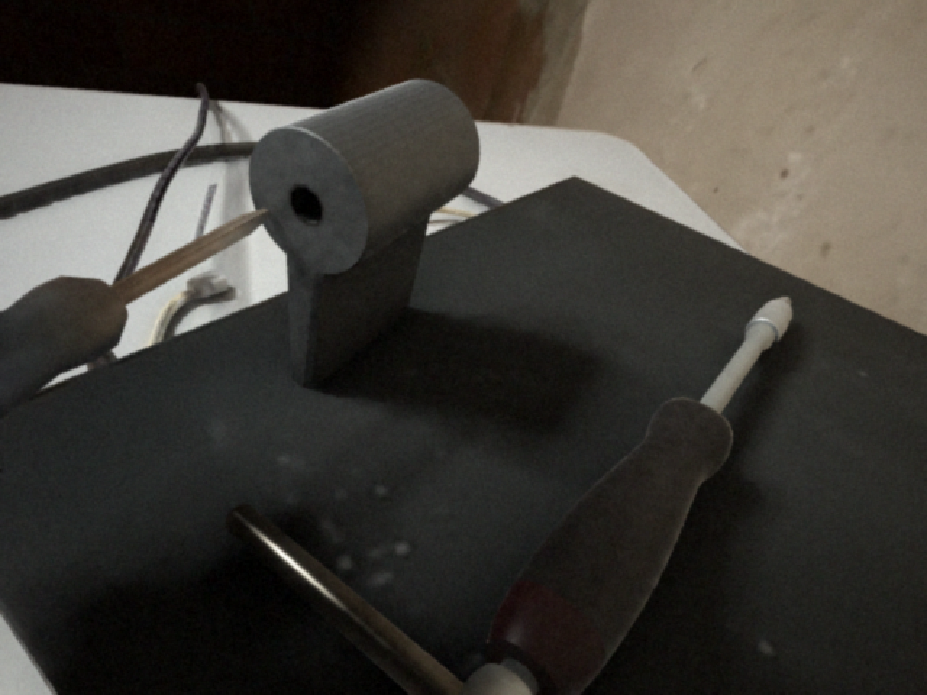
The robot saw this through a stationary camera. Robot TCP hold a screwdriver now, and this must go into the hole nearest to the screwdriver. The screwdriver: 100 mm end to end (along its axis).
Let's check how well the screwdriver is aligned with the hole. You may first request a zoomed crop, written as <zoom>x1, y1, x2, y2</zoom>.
<zoom>160, 90, 360, 290</zoom>
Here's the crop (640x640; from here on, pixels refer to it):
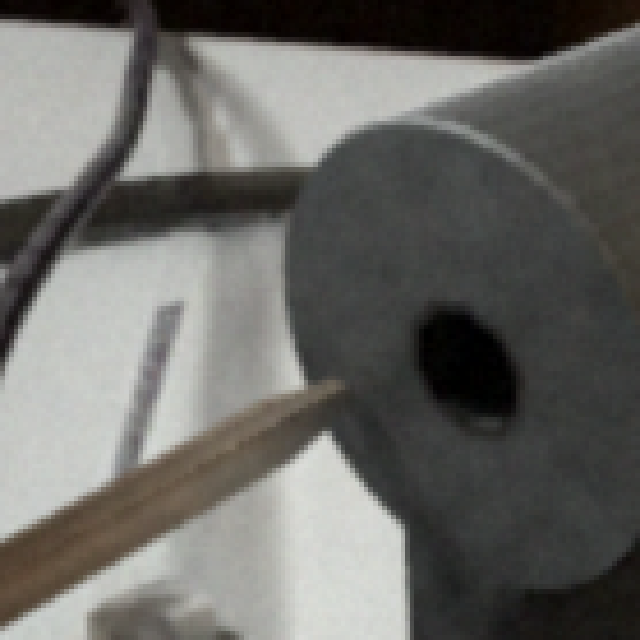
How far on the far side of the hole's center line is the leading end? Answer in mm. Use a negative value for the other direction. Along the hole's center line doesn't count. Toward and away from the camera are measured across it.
+10.7
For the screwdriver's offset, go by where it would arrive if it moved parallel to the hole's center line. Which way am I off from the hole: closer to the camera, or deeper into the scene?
Deeper into the scene.
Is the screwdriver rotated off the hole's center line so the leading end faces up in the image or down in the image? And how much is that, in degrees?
up, 3°
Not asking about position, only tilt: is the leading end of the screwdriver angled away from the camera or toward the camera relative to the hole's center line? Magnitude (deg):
toward, 6°
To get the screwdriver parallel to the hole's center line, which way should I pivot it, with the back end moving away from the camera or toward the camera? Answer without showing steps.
toward
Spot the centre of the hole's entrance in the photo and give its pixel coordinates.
(466, 371)
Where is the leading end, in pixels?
(347, 390)
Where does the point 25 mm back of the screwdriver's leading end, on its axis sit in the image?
(24, 575)
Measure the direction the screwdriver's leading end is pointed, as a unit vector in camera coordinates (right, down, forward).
[0.53, -0.56, 0.64]
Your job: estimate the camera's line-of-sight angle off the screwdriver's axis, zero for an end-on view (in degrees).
56°
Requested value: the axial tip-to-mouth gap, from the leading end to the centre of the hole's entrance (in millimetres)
0.1 mm
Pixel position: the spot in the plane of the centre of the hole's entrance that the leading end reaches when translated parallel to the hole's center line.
(348, 389)
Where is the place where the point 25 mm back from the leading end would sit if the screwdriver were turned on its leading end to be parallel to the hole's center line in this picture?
(31, 547)
